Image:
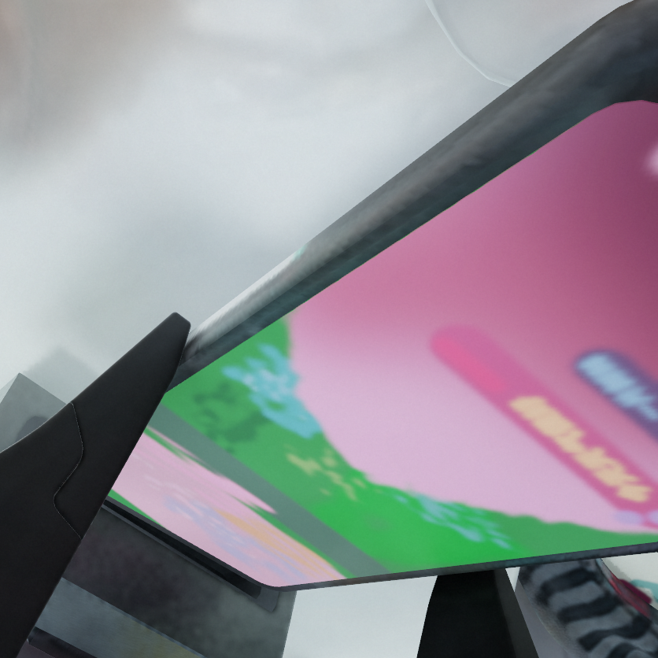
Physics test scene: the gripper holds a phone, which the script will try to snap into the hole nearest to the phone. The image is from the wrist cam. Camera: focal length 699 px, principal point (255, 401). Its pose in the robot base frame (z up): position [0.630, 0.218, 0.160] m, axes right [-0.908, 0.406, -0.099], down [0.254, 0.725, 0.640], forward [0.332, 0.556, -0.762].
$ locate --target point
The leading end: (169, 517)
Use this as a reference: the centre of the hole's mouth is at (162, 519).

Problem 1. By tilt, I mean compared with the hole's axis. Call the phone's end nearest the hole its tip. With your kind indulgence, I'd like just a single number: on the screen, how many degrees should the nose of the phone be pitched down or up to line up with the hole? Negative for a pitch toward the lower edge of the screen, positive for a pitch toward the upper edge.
-2°
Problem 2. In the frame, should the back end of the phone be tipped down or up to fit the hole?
up
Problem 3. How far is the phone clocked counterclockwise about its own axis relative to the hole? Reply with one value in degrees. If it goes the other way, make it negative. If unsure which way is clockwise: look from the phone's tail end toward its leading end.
0
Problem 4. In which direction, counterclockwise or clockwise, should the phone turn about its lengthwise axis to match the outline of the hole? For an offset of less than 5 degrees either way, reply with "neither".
neither
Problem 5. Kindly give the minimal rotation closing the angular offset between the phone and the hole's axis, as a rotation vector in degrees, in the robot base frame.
[2, -9, -5]
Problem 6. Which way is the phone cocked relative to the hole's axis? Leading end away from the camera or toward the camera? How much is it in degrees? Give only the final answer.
Away, 10 degrees
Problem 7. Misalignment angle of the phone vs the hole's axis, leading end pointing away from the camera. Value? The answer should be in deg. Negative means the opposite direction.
10
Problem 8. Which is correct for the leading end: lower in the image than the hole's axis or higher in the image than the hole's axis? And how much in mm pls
Lower, 0.2 mm
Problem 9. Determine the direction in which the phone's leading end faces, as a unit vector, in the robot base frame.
[0.83, 0.42, -0.37]
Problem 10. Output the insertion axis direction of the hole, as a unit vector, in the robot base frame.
[0.90, 0.36, -0.23]
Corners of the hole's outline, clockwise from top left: (53, 428), (266, 567), (258, 600), (34, 461)
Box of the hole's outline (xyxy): [34, 428, 266, 600]
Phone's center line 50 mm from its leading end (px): (267, 485)
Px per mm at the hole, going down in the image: 3.5
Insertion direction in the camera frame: [-0.65, 0.35, 0.68]
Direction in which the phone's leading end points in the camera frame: [-0.54, 0.28, 0.79]
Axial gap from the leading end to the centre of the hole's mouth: 4.0 mm
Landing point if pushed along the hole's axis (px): (161, 521)
